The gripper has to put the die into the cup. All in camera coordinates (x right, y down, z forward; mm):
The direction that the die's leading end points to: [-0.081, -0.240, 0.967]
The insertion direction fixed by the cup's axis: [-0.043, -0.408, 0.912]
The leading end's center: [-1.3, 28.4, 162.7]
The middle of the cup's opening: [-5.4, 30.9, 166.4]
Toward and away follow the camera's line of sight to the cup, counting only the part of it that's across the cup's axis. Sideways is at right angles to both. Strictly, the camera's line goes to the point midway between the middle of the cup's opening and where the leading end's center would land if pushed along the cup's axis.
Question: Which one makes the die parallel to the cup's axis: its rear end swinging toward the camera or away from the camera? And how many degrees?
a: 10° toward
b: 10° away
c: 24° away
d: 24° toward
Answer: b

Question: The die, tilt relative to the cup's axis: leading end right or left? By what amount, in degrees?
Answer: left, 3°

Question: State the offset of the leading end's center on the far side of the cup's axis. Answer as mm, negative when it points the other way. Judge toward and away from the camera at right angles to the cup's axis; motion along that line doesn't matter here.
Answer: -4

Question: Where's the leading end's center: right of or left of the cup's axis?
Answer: right
